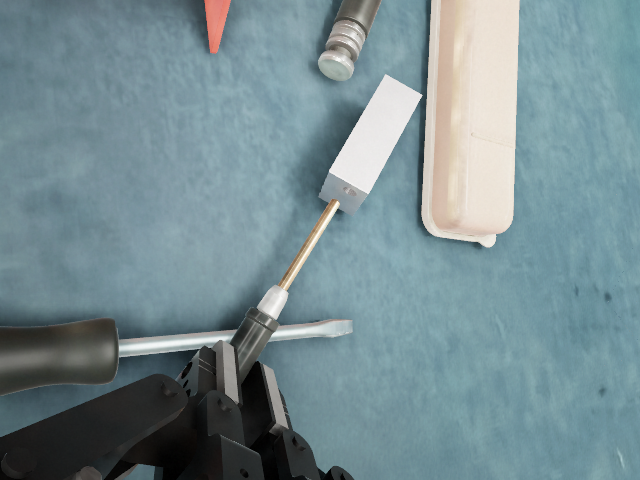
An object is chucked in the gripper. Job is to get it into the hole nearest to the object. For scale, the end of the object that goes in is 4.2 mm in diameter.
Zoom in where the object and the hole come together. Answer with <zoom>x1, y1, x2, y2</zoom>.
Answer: <zoom>280, 170, 380, 270</zoom>
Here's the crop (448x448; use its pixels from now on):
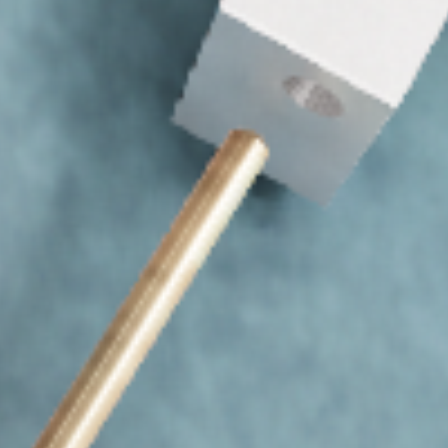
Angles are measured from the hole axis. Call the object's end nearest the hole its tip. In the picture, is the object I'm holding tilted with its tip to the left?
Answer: No
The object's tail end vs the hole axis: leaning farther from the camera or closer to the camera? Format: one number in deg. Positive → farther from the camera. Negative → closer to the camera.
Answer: 4
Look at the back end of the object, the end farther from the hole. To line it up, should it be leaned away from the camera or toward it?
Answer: Toward it
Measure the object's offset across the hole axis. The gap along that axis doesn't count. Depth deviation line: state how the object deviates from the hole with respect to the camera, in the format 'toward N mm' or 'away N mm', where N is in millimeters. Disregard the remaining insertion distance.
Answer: away 5 mm
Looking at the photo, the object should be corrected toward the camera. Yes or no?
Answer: Yes
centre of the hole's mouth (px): (313, 97)
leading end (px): (254, 134)
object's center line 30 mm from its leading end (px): (89, 400)
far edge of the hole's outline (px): (306, 109)
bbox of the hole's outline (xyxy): [283, 76, 343, 117]
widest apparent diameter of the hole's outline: 67 px
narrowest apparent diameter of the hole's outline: 28 px
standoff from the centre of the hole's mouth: 4 mm
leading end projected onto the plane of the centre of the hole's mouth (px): (274, 99)
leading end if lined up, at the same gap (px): (293, 132)
